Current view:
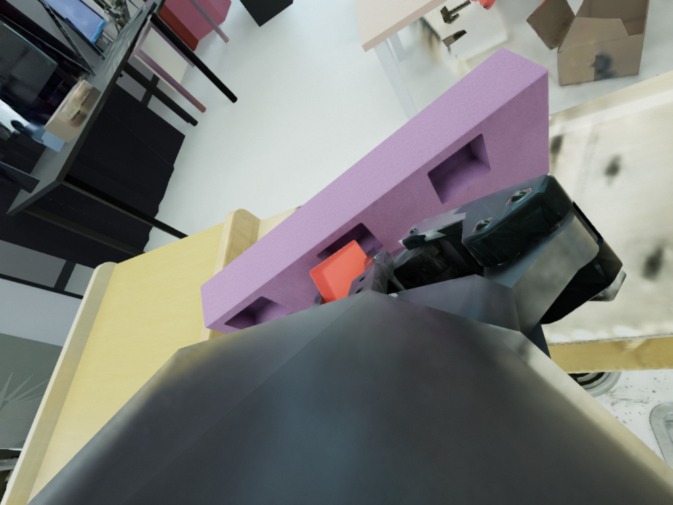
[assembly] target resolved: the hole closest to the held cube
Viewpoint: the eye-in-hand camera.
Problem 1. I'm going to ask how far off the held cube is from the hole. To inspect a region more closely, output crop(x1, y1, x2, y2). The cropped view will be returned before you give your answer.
crop(230, 160, 400, 330)
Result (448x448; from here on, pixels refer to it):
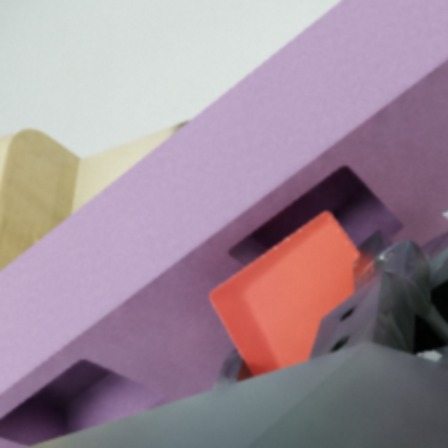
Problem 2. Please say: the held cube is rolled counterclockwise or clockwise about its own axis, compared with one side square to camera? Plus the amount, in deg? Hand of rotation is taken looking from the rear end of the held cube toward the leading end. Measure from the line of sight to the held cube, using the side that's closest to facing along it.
counterclockwise, 5.0 degrees
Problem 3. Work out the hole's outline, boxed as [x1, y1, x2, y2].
[225, 163, 405, 303]
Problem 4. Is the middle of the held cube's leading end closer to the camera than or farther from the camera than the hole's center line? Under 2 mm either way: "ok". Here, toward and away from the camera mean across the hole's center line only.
closer
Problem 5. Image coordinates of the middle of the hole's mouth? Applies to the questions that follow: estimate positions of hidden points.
(319, 239)
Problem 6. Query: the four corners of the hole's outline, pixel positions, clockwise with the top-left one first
(225, 252), (345, 163), (405, 227), (297, 303)
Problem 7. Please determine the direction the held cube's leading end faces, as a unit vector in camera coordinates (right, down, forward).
[-0.45, -0.70, 0.55]
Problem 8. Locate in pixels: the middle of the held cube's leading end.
(291, 278)
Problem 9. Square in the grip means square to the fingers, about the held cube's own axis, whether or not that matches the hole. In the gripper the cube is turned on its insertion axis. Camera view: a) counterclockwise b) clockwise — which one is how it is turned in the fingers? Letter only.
b
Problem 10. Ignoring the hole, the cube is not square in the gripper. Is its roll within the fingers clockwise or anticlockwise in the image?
Clockwise
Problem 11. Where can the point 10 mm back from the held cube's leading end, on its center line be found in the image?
(313, 313)
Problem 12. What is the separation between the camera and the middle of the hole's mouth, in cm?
18.8 cm
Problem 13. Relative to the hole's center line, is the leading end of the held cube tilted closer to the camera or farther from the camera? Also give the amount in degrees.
closer, 4.3 degrees
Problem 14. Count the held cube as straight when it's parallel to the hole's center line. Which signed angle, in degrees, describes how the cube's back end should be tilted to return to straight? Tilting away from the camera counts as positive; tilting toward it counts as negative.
-4.3°
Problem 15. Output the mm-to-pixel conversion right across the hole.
4.5
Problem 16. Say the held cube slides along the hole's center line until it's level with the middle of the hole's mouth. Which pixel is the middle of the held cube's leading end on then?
(276, 248)
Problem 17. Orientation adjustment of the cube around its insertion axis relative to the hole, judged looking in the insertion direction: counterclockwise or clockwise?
counterclockwise
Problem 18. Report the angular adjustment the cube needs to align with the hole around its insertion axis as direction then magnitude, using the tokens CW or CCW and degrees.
CCW 7.9
